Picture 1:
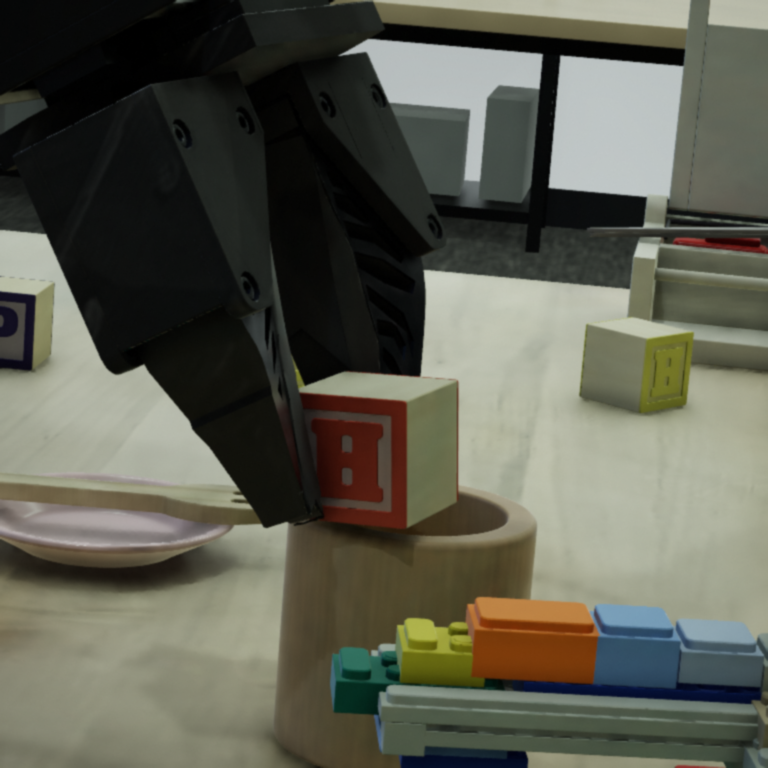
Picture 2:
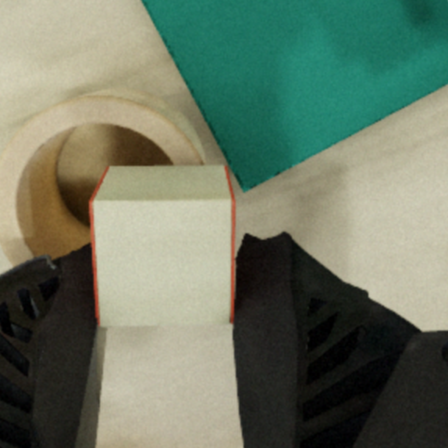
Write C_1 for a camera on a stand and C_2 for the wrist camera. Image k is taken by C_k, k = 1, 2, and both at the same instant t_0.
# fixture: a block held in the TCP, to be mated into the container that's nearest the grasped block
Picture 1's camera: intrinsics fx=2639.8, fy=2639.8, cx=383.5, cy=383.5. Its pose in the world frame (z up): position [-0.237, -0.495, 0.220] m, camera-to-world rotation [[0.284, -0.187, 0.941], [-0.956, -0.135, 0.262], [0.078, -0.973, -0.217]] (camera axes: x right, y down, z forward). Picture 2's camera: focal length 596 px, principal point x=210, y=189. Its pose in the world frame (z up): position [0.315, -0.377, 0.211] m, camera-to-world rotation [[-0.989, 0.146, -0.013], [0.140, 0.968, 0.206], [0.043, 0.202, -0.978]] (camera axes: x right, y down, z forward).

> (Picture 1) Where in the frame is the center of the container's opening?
x=413, y=508
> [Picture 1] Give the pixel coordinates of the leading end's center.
x=374, y=509
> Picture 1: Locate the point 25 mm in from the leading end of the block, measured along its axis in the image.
x=374, y=402
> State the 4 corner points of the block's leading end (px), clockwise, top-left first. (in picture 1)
x=288, y=517, x=345, y=491, x=458, y=502, x=405, y=529
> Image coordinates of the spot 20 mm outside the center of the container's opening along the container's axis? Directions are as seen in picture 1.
x=420, y=426
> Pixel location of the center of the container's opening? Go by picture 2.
x=102, y=208
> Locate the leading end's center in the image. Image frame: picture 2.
x=168, y=219
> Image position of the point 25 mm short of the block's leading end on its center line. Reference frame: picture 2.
x=164, y=258
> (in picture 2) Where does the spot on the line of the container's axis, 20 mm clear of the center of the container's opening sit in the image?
x=90, y=228
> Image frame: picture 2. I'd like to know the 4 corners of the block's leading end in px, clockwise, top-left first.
x=107, y=165, x=226, y=164, x=225, y=270, x=112, y=271
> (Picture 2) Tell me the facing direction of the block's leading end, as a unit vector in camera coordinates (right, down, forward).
[-0.04, -0.29, 0.96]
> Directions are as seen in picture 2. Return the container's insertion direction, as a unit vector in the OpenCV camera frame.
[-0.04, -0.20, 0.98]
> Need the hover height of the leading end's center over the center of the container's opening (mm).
3.1 mm
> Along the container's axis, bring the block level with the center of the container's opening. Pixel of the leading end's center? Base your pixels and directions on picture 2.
x=168, y=216
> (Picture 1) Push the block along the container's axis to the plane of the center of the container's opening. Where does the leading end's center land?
x=373, y=522
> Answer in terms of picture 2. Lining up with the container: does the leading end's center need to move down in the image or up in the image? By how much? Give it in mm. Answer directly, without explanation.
Up, 2.4 mm
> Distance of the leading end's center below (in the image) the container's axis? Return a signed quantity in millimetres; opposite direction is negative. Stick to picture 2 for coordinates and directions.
2.4
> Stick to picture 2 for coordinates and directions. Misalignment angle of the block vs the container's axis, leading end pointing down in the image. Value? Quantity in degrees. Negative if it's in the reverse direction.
-5
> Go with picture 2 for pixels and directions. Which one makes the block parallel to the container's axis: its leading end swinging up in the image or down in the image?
Down
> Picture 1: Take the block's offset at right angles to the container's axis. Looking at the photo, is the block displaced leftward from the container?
Yes
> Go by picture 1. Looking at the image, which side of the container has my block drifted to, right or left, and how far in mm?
Left, 9.0 mm
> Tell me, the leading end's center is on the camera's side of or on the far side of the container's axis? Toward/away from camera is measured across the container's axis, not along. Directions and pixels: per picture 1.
Camera's side
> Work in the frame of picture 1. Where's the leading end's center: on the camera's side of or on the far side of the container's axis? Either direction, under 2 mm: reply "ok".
Camera's side
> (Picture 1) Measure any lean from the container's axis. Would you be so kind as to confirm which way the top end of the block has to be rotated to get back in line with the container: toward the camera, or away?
Toward
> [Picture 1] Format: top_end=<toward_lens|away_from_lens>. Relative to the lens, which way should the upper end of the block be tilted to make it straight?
top_end=toward_lens
